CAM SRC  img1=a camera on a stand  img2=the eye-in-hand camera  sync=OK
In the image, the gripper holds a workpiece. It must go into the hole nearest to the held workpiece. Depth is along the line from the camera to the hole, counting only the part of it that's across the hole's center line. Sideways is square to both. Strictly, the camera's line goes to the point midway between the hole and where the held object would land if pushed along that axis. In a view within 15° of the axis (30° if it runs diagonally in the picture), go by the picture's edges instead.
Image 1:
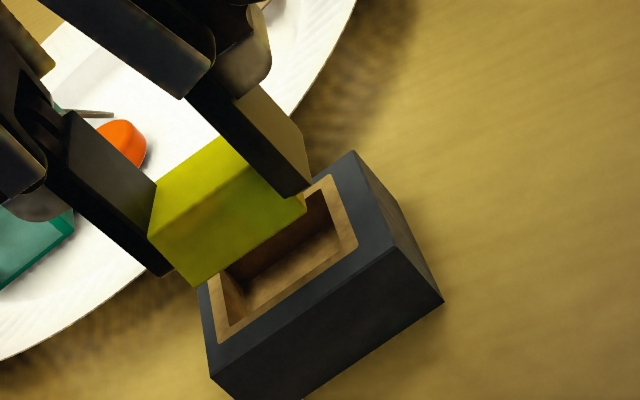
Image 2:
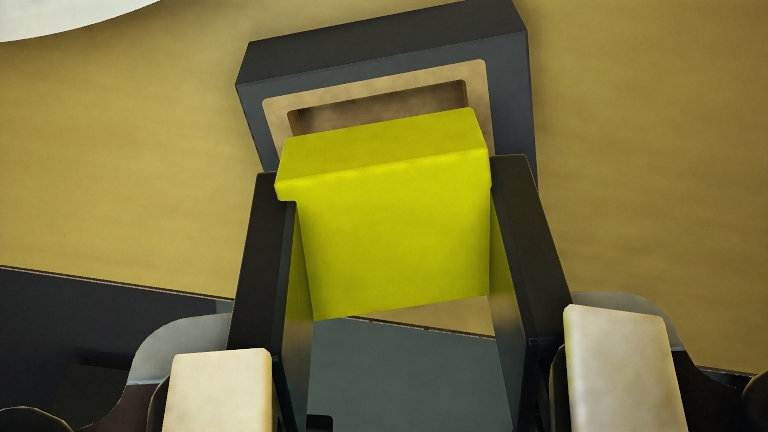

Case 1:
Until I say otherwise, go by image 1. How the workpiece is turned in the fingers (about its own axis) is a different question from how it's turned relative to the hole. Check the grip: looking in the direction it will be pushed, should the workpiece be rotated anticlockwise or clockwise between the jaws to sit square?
It should be rotated clockwise between the jaws.
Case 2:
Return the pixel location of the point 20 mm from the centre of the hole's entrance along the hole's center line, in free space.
[224, 201]
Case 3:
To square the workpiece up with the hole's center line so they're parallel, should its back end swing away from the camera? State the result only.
No
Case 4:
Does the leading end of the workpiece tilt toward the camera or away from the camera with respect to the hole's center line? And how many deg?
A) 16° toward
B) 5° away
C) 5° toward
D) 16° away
C
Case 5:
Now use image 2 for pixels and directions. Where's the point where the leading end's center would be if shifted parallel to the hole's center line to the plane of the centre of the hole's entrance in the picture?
[388, 156]
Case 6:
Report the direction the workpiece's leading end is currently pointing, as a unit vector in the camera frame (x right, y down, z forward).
[-0.02, -0.50, 0.87]
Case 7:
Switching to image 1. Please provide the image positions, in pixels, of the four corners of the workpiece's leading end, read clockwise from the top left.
[193, 234], [297, 162], [309, 212], [194, 290]
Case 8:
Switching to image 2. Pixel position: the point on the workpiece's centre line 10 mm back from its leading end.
[392, 218]
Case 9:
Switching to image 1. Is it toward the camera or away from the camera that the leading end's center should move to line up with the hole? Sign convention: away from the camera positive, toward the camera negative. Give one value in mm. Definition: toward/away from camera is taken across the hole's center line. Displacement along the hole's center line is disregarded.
-0.4
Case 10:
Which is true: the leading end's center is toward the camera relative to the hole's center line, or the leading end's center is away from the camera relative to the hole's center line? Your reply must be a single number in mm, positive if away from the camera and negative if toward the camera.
+0.4
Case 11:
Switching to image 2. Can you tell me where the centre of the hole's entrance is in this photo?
[388, 159]
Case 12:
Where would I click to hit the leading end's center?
[390, 189]
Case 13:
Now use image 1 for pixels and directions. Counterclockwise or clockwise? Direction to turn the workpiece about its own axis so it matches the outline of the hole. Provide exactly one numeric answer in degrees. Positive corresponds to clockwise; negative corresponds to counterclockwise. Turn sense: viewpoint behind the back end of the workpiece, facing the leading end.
-1
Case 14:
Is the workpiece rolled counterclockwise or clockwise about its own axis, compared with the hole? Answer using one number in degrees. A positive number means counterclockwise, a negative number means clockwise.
-1
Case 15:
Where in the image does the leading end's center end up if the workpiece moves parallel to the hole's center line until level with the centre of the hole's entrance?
[276, 253]
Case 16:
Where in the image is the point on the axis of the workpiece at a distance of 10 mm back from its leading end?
[221, 194]
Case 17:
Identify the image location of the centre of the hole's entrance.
[276, 255]
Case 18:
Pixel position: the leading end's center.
[248, 224]
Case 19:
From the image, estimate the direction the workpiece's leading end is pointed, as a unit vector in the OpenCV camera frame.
[0.58, 0.70, 0.43]
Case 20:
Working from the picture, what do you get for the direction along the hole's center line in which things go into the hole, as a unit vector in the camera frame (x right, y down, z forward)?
[0.57, 0.64, 0.52]
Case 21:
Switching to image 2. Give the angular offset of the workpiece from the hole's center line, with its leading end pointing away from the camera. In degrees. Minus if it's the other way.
+6
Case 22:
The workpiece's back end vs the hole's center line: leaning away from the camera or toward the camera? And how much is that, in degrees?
6° toward
